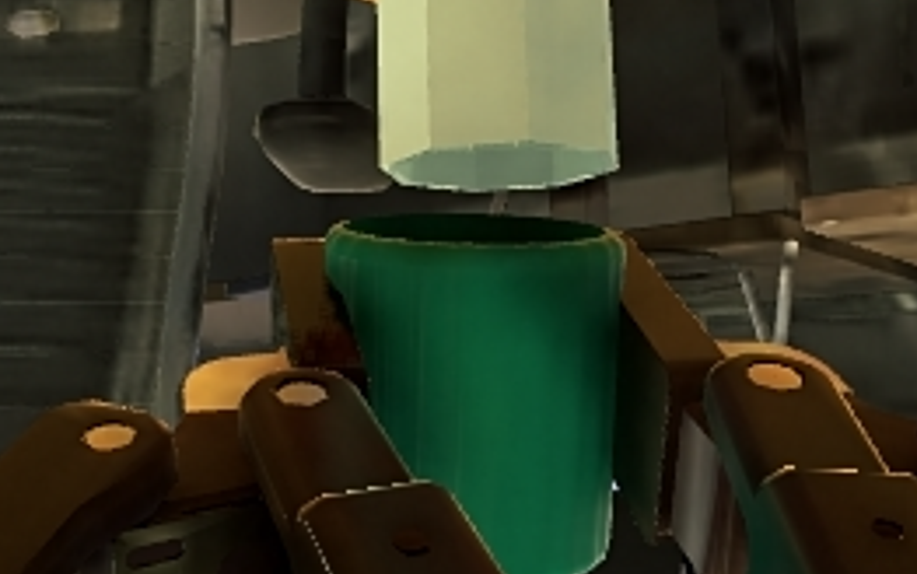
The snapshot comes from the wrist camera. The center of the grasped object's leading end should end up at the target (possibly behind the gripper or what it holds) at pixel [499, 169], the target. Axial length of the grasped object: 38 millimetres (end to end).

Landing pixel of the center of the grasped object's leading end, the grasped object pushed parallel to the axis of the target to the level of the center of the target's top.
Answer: (469, 160)
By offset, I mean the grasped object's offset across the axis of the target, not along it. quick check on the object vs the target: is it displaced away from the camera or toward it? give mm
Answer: toward the camera, 6.0 mm
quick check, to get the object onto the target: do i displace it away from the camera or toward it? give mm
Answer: away from the camera, 6.0 mm
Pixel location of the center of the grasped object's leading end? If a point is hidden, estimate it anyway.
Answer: (472, 227)
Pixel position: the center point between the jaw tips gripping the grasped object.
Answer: (442, 305)
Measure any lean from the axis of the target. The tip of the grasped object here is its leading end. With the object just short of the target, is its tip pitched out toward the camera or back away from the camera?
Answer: Out toward the camera
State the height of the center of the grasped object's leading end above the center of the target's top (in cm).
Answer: 0.81 cm
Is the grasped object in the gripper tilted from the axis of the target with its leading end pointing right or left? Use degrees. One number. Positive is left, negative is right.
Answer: -3
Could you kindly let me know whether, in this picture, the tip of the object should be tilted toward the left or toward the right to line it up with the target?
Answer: The tip should be tilted toward the left.
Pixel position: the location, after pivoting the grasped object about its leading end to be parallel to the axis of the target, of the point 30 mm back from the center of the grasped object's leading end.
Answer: (482, 487)
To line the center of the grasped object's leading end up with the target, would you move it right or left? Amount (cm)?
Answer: Right, 0.34 cm
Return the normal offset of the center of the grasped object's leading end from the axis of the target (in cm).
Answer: 0.69 cm
